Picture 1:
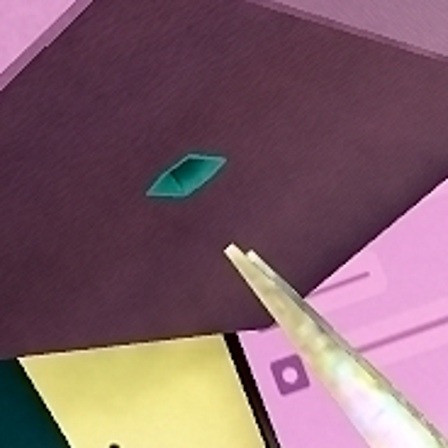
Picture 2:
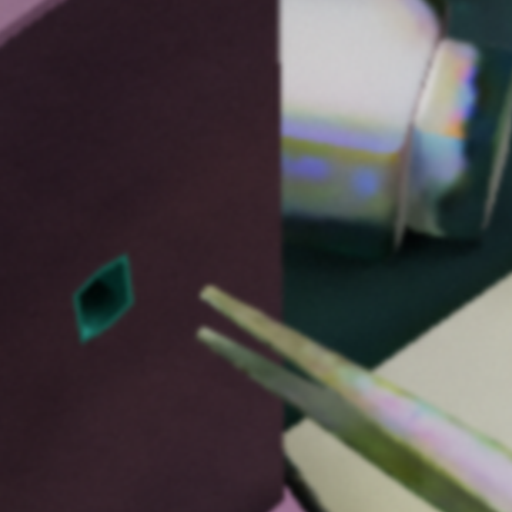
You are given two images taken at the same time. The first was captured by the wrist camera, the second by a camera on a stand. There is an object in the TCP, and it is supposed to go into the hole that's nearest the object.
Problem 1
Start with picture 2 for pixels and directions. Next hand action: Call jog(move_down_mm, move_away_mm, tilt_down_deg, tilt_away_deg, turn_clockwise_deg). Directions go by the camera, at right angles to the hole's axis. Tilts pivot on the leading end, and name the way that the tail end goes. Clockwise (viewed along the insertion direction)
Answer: jog(5.0, 3.9, 4, -3, -12)
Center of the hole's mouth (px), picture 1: (187, 176)
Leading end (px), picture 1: (238, 250)
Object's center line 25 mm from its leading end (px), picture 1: (383, 415)
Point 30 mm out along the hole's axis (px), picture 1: (339, 382)
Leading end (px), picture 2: (202, 311)
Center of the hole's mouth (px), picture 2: (104, 298)
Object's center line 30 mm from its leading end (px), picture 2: (450, 465)
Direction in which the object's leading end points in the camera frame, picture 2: [-0.74, -0.54, 0.39]
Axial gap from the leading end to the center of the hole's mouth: 12.4 mm
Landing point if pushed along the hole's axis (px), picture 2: (116, 248)
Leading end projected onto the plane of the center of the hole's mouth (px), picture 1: (172, 160)
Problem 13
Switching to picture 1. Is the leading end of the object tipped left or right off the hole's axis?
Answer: Left
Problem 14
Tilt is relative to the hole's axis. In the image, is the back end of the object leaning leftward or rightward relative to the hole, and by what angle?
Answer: Rightward, 5°
